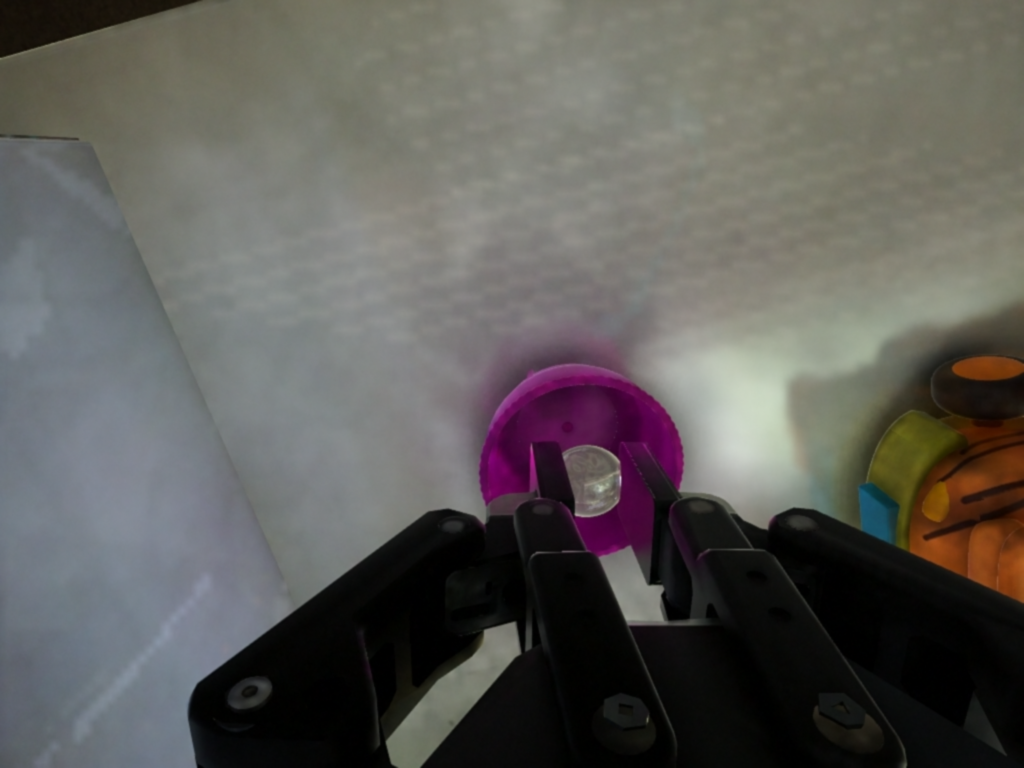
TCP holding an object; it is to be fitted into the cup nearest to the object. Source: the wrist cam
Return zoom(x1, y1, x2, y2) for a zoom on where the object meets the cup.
zoom(400, 200, 770, 570)
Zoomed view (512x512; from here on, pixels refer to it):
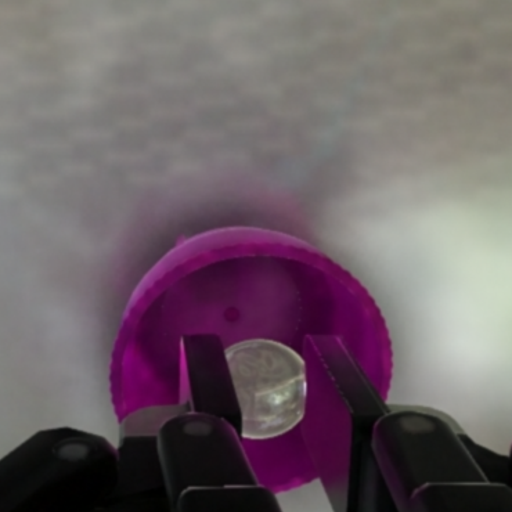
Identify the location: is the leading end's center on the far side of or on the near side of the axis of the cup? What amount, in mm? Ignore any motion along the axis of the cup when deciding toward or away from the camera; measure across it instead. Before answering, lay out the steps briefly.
Leading end at [256, 384], cup at [252, 379]
Gap along the axis ≈ 3.0 mm
Pushed straight in, it lands at [254, 376]
Its miss has a component of 1.5 px to the near side
Scale that way ≈ 4.25 px/mm
Offset = 1.5 / 4.25 = 0.4 mm
So: Near side, 0.4 mm
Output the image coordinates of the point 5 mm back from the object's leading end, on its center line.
[260, 394]
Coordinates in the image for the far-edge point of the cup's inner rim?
[287, 483]
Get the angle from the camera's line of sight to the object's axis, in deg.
27°
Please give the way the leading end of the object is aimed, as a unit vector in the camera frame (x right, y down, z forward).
[-0.04, -0.28, 0.96]
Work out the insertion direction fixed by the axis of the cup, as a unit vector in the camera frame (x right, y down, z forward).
[-0.05, -0.34, 0.94]
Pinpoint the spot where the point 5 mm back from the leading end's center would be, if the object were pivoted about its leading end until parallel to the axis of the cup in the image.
[260, 396]
